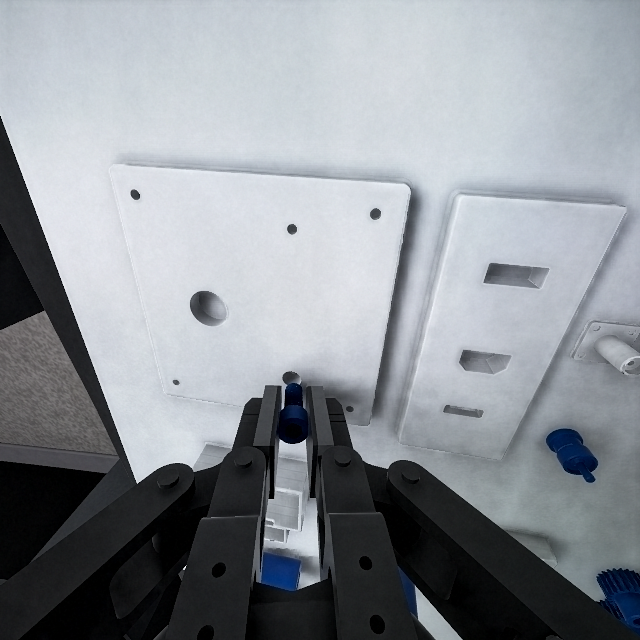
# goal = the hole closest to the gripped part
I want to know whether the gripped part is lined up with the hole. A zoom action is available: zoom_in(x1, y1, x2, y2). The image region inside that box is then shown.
zoom_in(260, 360, 360, 460)
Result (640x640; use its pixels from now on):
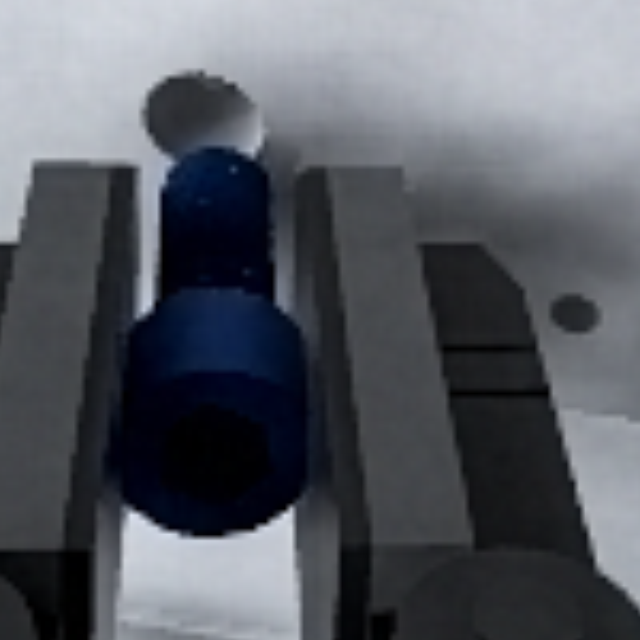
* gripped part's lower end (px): [216, 190]
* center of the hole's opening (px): [202, 123]
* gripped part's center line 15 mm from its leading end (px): [215, 318]
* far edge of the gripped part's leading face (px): [201, 236]
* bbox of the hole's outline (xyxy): [144, 75, 261, 170]
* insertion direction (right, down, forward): [0.16, -0.46, 0.88]
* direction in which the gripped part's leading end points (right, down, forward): [-0.08, -0.34, 0.94]
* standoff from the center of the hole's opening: 4.2 mm
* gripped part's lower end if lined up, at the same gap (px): [189, 160]
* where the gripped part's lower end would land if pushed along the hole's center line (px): [229, 153]
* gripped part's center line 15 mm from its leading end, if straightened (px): [163, 340]
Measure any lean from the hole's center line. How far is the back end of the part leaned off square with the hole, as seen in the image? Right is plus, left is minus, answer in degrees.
10°
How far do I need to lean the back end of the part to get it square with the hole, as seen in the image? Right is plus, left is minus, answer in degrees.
-10°
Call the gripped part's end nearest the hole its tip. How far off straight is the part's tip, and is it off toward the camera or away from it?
12°, away from the camera
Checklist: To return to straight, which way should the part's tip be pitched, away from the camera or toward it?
The tip should be pitched 12° toward the camera.
